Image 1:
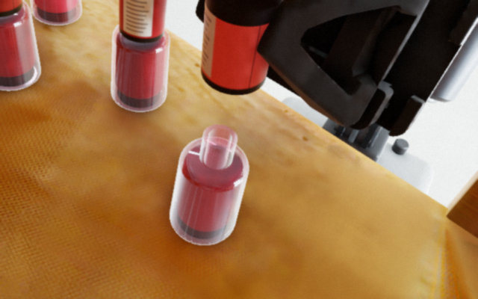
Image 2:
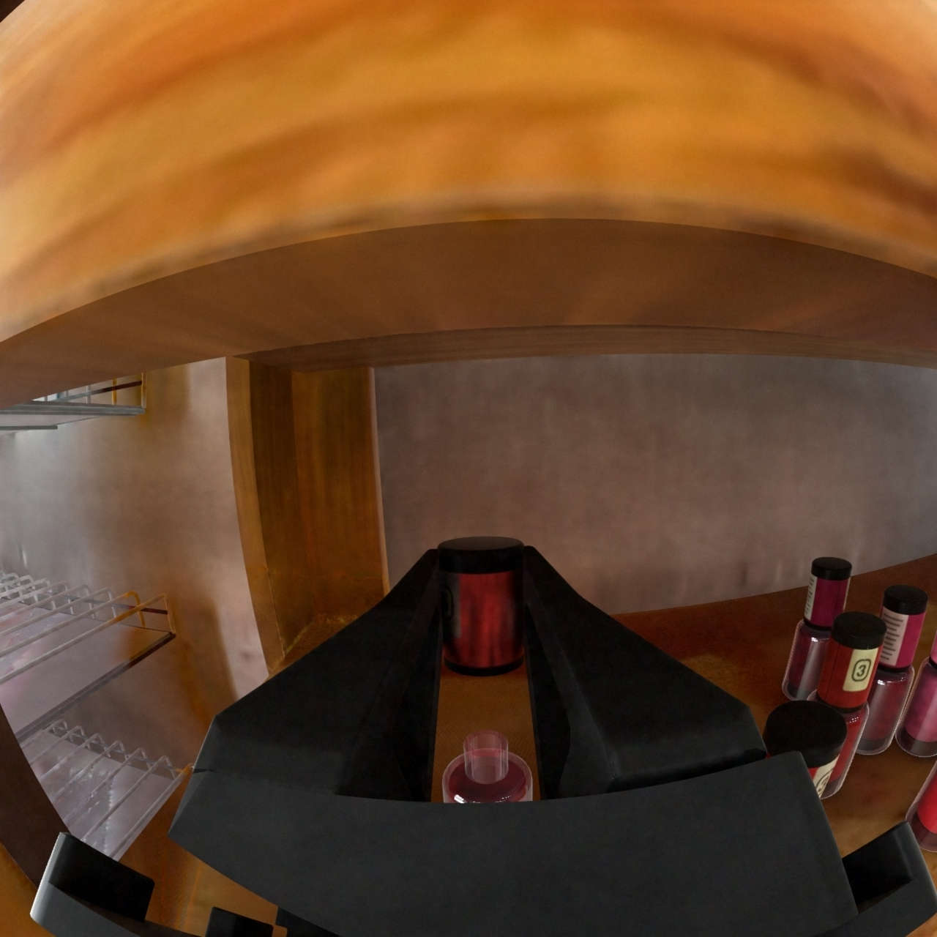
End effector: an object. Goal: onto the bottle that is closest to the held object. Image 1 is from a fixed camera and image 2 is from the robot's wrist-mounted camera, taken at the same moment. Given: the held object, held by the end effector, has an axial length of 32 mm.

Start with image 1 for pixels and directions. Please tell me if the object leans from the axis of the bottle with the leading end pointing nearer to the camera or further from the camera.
further

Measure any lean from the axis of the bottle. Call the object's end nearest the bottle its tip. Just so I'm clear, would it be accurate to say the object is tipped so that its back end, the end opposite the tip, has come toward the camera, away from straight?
Yes

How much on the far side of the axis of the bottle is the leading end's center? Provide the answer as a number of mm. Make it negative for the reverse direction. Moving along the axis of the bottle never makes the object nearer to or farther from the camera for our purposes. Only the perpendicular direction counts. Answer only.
0

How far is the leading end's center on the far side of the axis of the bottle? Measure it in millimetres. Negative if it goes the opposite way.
0

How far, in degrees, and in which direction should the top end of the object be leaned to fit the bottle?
3.2° to the right

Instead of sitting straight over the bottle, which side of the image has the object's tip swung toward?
Right

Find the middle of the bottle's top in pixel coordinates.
(220, 136)

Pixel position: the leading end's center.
(233, 72)

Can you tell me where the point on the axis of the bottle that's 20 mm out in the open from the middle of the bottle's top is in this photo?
(229, 96)

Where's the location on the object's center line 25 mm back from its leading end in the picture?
(242, 7)

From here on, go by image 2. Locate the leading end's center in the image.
(483, 658)

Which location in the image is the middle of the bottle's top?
(485, 743)

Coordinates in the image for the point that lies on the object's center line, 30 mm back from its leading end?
(480, 549)

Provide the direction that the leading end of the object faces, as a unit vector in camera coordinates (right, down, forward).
[0.03, 1.00, 0.01]

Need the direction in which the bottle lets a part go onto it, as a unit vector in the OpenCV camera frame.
[0.05, 0.99, 0.10]

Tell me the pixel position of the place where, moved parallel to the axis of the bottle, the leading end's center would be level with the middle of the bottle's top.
(487, 743)

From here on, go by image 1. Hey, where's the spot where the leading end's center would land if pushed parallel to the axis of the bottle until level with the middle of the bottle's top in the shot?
(219, 135)
